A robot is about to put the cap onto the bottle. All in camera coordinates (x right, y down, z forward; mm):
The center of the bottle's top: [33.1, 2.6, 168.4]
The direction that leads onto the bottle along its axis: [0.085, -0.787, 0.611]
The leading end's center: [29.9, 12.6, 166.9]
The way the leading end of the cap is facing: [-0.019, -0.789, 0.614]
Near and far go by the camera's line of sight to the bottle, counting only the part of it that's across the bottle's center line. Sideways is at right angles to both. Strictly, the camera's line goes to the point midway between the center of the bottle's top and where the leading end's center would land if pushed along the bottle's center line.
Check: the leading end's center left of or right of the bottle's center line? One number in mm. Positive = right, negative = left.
-3.3
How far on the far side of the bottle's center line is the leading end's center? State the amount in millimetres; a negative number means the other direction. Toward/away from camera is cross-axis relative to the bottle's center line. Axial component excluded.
4.5
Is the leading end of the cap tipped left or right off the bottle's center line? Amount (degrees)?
Left, 6 degrees
